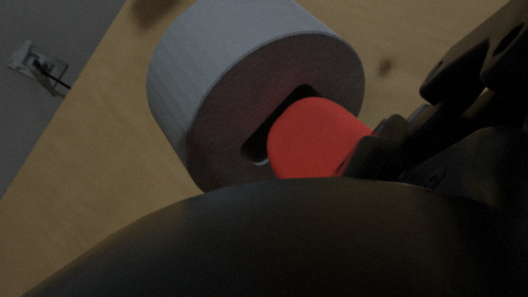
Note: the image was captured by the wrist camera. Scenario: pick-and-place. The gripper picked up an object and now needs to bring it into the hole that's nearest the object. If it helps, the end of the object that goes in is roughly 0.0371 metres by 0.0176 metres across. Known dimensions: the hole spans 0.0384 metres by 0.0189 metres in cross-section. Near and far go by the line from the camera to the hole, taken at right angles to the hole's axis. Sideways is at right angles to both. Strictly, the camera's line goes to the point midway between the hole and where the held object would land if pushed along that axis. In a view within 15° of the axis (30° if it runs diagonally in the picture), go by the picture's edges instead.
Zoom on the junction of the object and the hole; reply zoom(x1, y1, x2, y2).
zoom(220, 20, 420, 220)
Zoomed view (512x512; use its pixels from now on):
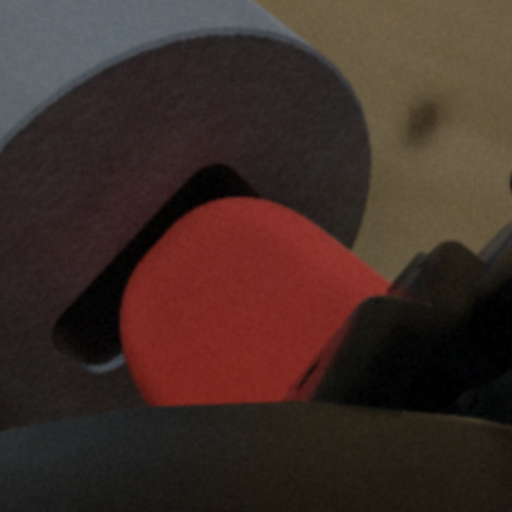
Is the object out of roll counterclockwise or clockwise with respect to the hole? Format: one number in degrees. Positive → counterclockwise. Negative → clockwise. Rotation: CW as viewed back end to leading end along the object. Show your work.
Across its leading end, its midline runs from [139, 300] to [220, 212]
Matched to the hole, that would run from [138, 300] to [221, 212]
So it's rolled about 1° counterclockwise
Answer: 1
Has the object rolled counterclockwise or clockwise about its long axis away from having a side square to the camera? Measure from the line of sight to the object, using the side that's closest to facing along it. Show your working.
Across its leading end, its midline runs from [139, 300] to [220, 212]
Square to the camera, that would run from [135, 298] to [224, 215]
So it's rolled about 6° counterclockwise
Answer: counterclockwise
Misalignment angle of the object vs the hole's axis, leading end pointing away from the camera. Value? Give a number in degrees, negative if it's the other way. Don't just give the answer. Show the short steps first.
Leading end at [179, 256]
20 mm back along its center line: [252, 334]
If it were straight, that would be at [251, 334]
The difference has a component of 0.6 px farther from the camera
At about 4.09 px/mm, that's 0.6 / 4.09 = 0.1 mm
Its back end leans asin(0.1 / 20) = 0° that way
Answer: 0
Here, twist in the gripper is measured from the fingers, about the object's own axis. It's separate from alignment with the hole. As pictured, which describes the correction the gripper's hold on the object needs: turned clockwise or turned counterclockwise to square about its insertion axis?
It needs to be turned counterclockwise.
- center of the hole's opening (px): [158, 272]
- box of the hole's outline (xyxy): [51, 165, 261, 371]
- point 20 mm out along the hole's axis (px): [228, 350]
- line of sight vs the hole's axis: 49°
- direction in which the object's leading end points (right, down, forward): [-0.49, -0.59, 0.64]
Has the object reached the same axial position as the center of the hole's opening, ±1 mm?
yes
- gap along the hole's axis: 0.5 mm
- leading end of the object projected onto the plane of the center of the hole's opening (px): [178, 255]
